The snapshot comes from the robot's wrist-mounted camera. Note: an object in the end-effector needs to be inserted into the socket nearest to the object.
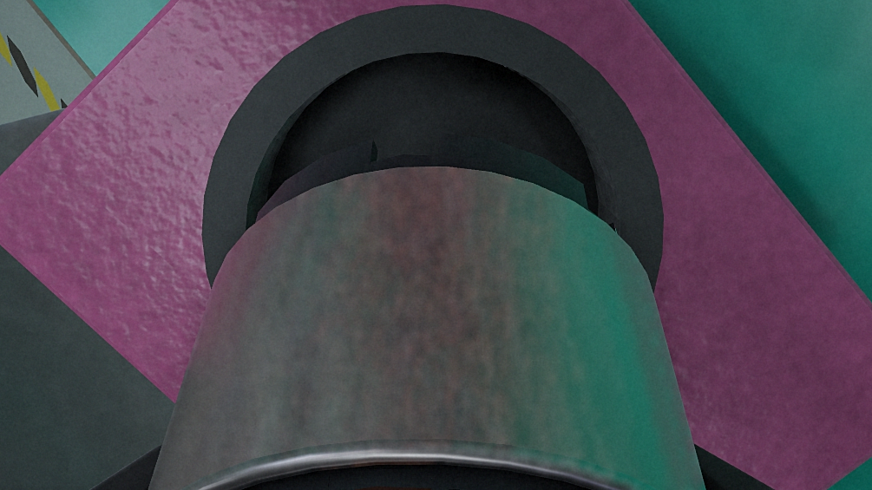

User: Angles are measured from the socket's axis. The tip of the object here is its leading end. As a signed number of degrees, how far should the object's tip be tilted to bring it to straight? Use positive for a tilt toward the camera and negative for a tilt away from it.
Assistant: -27.9°
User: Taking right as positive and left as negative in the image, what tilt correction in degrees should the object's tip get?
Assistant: -2.0°
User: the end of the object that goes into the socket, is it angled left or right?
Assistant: right
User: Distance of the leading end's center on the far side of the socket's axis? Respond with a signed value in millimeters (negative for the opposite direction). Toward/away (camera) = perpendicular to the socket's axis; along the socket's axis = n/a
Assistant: 0
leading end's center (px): (433, 288)
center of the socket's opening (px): (433, 244)
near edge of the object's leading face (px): (425, 132)
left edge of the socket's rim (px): (245, 249)
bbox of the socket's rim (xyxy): [246, 52, 620, 414]
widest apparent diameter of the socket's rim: 374 px
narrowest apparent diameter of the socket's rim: 360 px
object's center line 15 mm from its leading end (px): (431, 403)
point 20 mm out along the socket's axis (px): (434, 295)
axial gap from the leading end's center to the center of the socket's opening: 17 mm
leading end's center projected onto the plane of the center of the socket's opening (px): (432, 246)
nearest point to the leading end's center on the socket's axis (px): (434, 285)
